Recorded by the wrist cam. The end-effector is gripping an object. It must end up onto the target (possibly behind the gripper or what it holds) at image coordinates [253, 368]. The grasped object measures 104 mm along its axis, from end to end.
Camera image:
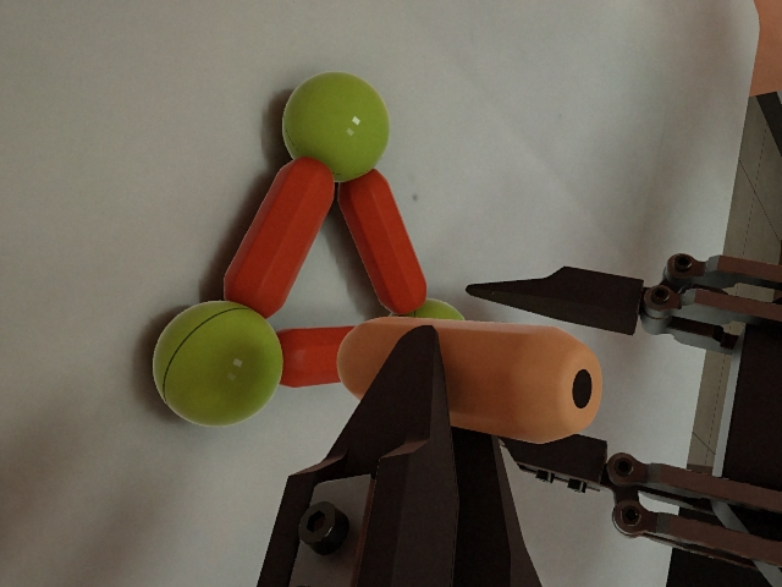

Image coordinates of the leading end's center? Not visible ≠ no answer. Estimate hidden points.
[283, 349]
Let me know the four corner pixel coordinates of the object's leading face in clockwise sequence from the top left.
[239, 314], [312, 298], [322, 380], [252, 403]
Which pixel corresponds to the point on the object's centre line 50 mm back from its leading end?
[445, 370]
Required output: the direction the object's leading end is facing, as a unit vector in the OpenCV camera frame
[-0.71, -0.02, 0.71]
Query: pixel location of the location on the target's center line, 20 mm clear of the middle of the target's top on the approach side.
[299, 375]
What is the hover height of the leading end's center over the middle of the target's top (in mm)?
16.3 mm
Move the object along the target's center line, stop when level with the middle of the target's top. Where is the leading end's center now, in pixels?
[246, 345]
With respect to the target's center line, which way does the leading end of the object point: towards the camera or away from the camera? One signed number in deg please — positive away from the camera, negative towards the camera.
-1
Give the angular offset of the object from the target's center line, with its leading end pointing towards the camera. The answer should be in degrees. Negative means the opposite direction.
1
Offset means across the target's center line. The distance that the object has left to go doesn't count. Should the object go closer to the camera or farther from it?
Farther
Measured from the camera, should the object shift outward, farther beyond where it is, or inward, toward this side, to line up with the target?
Outward
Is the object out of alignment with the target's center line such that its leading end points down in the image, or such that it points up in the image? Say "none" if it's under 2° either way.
none
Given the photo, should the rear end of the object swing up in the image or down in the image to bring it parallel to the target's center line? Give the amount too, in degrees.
Up, 1°
